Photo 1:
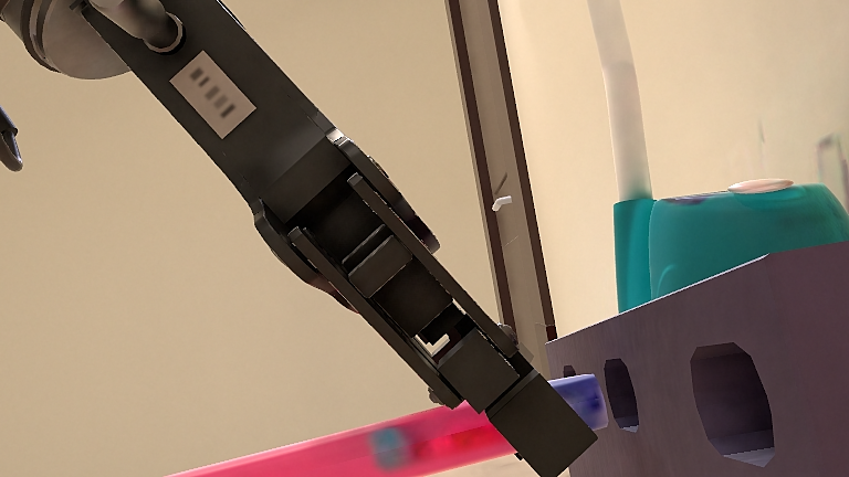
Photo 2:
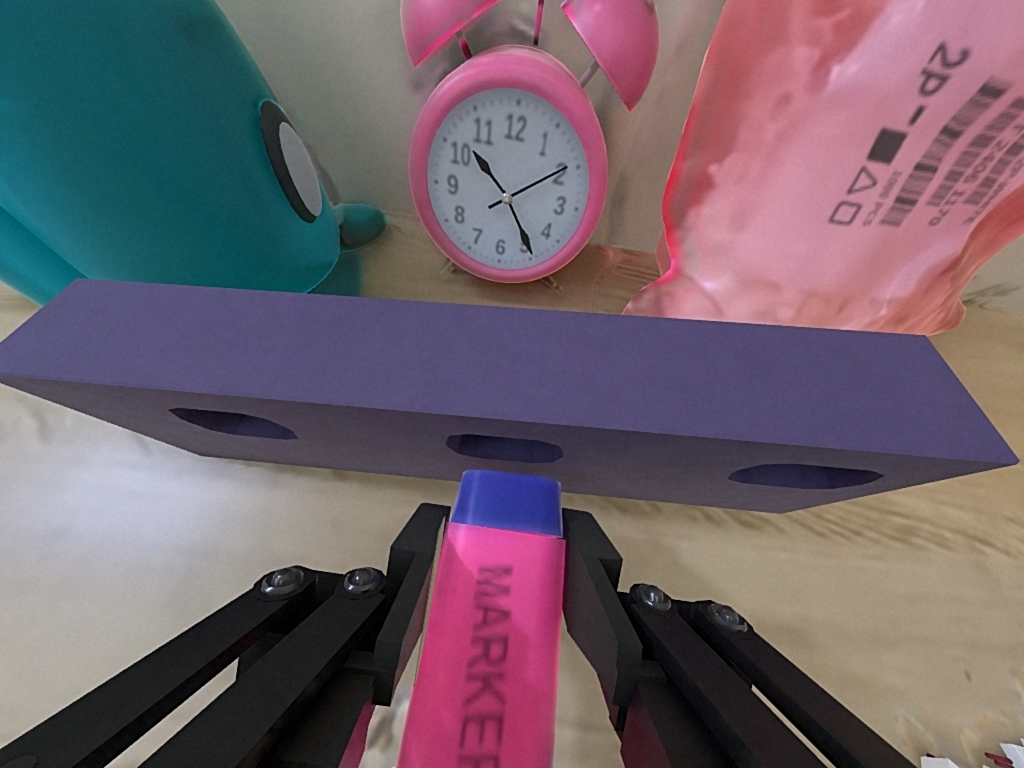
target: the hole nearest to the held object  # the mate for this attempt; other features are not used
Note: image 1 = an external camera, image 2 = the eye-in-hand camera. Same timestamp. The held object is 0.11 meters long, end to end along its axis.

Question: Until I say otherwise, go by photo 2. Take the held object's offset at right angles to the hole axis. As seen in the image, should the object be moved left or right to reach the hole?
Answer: Left
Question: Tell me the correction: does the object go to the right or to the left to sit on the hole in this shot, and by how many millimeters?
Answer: To the left, 2.5 millimeters
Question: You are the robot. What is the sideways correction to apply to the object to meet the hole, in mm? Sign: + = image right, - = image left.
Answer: -2.5 mm
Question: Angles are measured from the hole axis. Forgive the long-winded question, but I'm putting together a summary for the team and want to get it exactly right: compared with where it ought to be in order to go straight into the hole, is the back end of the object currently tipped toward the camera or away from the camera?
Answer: Away
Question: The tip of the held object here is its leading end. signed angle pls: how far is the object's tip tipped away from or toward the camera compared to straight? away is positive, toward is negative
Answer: -3°
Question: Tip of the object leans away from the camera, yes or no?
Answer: No
